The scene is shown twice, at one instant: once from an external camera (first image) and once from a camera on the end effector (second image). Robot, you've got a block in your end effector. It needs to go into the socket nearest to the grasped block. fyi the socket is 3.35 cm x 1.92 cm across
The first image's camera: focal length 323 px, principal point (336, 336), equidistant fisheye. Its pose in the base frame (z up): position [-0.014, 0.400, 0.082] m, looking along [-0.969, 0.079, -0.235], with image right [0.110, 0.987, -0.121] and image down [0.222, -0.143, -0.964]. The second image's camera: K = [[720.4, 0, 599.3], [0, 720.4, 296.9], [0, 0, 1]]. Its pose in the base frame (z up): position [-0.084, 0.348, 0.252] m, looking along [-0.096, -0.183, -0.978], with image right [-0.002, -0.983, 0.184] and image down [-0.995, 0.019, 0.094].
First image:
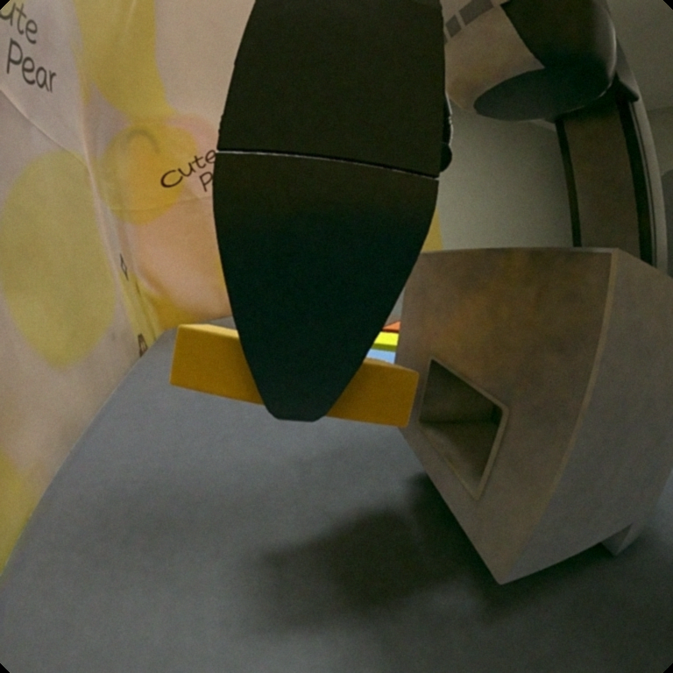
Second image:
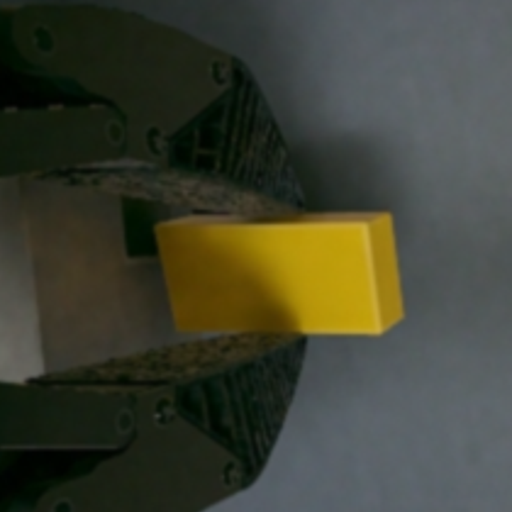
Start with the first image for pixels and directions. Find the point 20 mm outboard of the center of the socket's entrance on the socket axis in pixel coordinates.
(369, 418)

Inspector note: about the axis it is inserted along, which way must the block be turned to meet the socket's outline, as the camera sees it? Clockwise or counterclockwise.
clockwise

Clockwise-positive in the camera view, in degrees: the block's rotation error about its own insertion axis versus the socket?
-11°

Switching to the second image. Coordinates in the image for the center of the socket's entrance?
(146, 192)

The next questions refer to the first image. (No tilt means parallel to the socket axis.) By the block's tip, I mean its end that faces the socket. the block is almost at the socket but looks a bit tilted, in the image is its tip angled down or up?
its tip is angled down.

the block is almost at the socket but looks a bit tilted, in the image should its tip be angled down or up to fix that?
its tip should be angled up.

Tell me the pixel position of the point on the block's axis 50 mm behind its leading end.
(215, 355)

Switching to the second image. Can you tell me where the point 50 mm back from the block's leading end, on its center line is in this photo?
(359, 272)

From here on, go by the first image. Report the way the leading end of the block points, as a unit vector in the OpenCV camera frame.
[0.97, 0.20, 0.16]

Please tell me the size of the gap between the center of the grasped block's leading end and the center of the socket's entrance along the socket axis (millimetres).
7.1 mm

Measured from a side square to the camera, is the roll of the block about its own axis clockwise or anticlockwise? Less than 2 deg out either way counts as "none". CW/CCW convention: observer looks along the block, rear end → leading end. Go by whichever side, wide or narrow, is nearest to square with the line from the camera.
Clockwise

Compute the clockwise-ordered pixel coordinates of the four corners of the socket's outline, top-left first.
(431, 358), (504, 409), (475, 494), (418, 422)

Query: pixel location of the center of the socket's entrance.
(452, 418)

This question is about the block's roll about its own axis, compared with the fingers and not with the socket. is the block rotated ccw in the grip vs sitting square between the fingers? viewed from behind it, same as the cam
yes

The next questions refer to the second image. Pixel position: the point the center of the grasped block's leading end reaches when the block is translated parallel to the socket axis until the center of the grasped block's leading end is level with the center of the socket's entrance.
(157, 273)

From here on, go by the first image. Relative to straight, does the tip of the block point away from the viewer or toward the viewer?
away

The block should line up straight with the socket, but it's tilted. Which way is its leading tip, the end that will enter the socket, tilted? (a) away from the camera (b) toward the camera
a

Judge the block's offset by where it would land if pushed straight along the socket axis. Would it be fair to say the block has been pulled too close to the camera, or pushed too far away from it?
pushed

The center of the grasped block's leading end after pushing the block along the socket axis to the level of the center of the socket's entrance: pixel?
(418, 390)

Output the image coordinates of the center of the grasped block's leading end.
(395, 389)

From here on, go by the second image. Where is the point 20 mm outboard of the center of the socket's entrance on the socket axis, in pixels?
(221, 190)

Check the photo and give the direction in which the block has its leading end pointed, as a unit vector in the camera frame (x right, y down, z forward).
[-0.99, -0.01, 0.17]

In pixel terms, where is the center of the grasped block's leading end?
(183, 272)

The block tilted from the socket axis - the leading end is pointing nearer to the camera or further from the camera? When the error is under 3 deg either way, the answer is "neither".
Further
